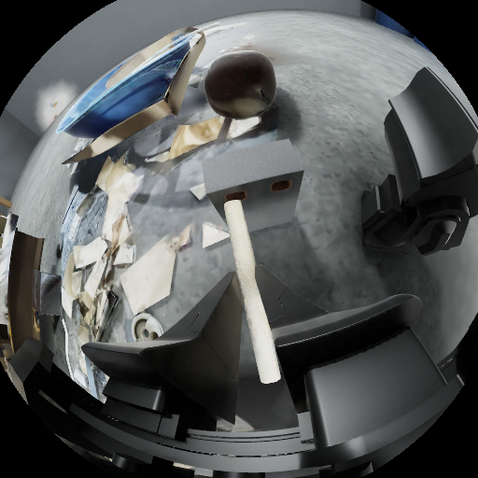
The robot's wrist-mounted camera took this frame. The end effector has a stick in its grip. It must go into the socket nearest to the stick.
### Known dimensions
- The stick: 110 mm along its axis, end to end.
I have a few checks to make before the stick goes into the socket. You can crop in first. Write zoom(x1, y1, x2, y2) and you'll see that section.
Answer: zoom(170, 170, 280, 280)
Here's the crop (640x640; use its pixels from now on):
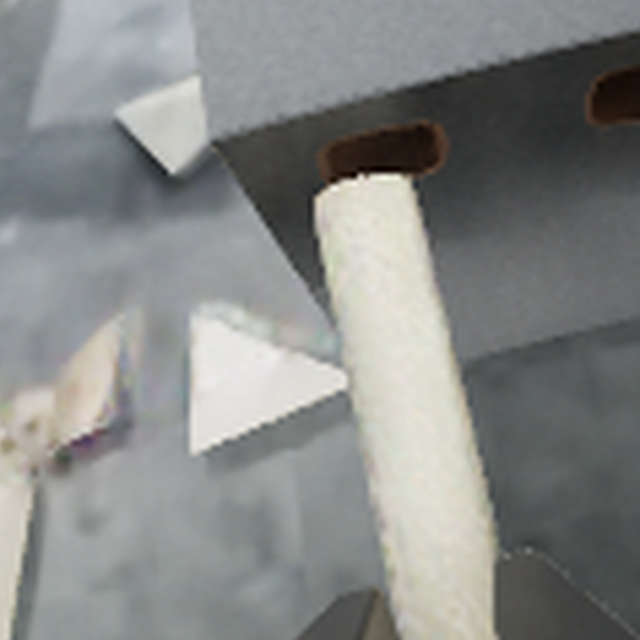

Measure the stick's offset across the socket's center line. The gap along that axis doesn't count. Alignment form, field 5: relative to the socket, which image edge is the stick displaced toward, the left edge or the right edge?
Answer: Left edge

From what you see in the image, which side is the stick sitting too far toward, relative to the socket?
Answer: The left

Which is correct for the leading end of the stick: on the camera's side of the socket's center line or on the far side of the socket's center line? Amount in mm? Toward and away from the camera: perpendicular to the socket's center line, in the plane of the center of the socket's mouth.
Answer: camera's side, 4.1 mm

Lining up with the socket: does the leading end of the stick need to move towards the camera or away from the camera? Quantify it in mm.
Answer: away, 4.1 mm

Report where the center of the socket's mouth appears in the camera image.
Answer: [383, 157]

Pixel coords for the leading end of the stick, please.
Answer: [362, 192]

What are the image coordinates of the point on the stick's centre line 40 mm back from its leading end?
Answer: [439, 541]

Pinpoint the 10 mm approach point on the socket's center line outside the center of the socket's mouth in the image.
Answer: [400, 231]

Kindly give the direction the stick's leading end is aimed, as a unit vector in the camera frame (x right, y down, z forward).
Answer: [-0.20, -0.92, 0.33]

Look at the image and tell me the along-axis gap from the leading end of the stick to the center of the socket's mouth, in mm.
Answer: 6.3 mm

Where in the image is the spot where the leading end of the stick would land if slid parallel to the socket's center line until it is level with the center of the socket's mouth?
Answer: [352, 145]

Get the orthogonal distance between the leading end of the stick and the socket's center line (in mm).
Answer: 5.2 mm

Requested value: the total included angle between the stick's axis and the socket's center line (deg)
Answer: 1°
